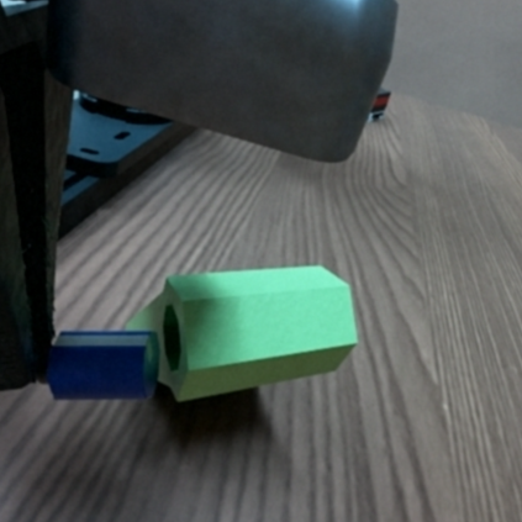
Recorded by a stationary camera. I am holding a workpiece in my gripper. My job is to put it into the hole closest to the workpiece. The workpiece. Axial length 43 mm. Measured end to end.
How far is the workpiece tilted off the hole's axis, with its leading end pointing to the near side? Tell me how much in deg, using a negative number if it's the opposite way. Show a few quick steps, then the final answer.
If it were straight, the workpiece would be seen about 79° from end-on
It's seen about 104° from end-on
Its rear end leans 104 - 79 = 25° to the far side, so its leading end points to the near side
=> 25
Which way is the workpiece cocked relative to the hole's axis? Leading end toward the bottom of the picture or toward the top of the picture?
down
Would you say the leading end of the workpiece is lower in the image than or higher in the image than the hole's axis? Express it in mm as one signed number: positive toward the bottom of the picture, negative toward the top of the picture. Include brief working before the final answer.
Leading end at [152, 363], hole at [171, 337]
Gap along the axis ≈ 5.4 mm
Pushed straight in, it lands at [172, 360]
Its miss has a component of 23.1 px toward the bottom of the picture
Scale that way ≈ 3.8 px/mm
Offset = 23.1 / 3.8 = 6.1 mm
=> 6.1
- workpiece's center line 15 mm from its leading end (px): [93, 364]
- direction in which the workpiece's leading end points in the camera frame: [1.00, 0.01, 0.06]
